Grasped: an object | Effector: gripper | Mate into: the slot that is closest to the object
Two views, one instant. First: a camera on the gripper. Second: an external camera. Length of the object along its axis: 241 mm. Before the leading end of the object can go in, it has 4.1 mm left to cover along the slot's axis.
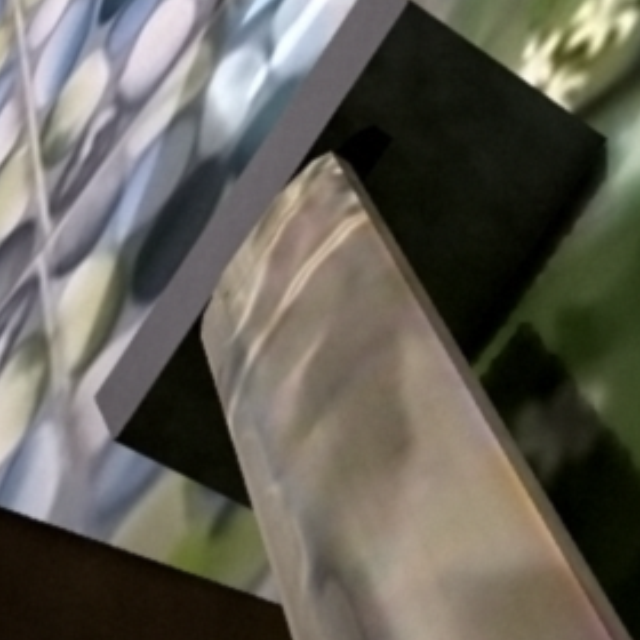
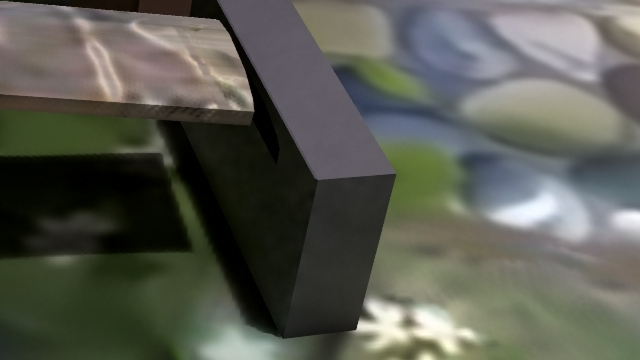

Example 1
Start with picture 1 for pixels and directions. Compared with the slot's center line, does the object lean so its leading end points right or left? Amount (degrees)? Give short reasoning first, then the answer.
Leading end at (266, 245)
50 mm back along its center line: (306, 339)
If it were straight, that would be at (339, 338)
The difference has a component of 32.3 px left
At about 5.41 px/mm, that's 32.3 / 5.41 = 6.0 mm
Its tail end leans asin(6.0 / 50) = 7° that way, so its leading end points right
Final answer: Right, 7°

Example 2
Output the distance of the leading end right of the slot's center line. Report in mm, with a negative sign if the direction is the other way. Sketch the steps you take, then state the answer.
Leading end at (266, 245), slot at (309, 222)
Gap along the axis ≈ 4.1 mm
Pushed straight in, it lands at (261, 238)
Its miss has a component of 48.3 px left
Scale that way ≈ 4.76 px/mm
Offset = 48.3 / 4.76 = 10.1 mm
Final answer: -10.1

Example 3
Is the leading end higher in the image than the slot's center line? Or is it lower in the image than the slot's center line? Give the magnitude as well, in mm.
Lower, 2.2 mm
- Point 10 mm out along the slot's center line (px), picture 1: (322, 239)
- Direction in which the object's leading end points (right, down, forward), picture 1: [-0.21, -0.41, 0.89]
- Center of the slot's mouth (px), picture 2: (252, 99)
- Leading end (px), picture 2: (233, 64)
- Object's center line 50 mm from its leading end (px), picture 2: (58, 51)
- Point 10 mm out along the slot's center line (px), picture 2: (218, 101)
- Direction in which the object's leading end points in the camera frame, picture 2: [0.92, 0.04, 0.38]
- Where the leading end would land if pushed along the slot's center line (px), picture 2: (247, 64)

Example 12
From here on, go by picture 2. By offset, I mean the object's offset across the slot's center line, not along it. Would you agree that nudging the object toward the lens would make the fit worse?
No

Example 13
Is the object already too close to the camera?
No

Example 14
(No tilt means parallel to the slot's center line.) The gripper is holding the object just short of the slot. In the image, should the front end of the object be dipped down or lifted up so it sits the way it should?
up
